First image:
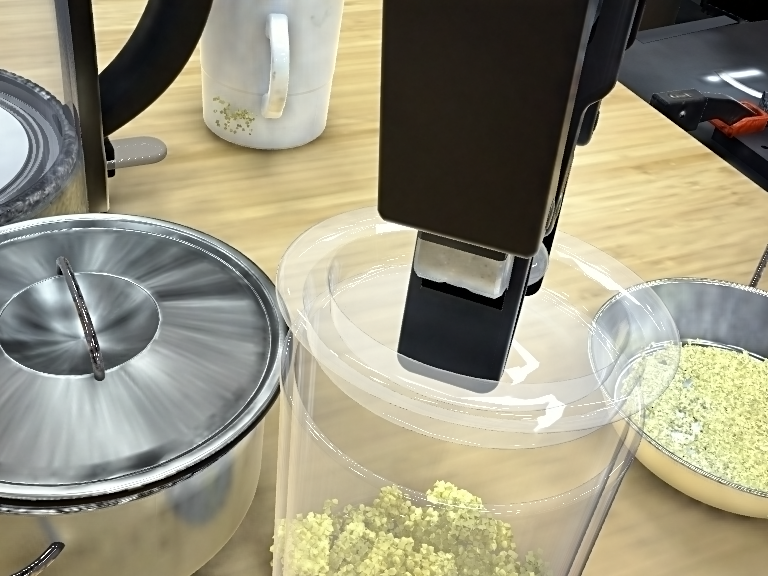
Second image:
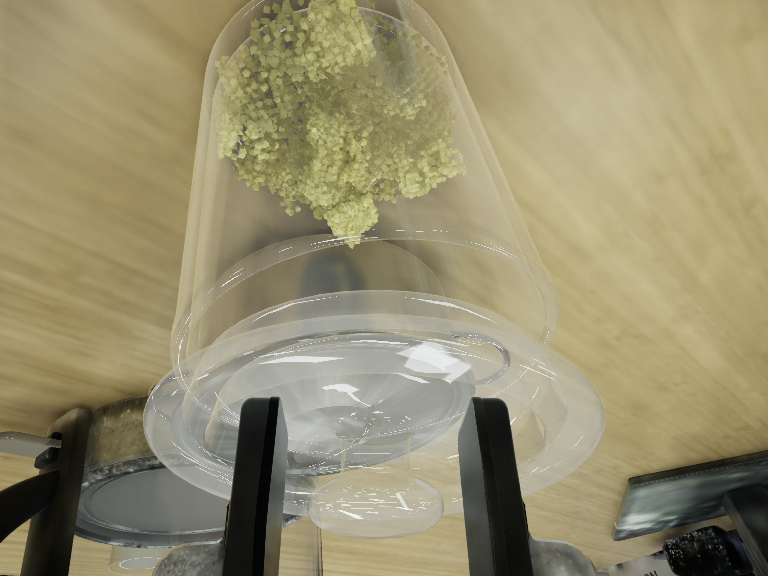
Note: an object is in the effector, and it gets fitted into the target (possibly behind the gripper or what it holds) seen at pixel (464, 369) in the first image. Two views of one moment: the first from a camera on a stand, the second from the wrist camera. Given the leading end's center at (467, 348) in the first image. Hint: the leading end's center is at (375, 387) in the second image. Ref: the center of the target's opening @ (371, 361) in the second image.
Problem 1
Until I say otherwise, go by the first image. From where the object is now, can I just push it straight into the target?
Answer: No. Tilt the object's tail end 7 deg to the near side, pivoting on its leading end. Then guide it straight in.
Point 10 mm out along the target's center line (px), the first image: (471, 337)
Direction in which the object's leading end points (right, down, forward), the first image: [-0.15, 0.86, 0.49]
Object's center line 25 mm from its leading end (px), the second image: (375, 503)
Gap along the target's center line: 6.4 mm
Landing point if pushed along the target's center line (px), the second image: (371, 362)
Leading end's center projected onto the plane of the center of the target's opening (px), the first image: (462, 368)
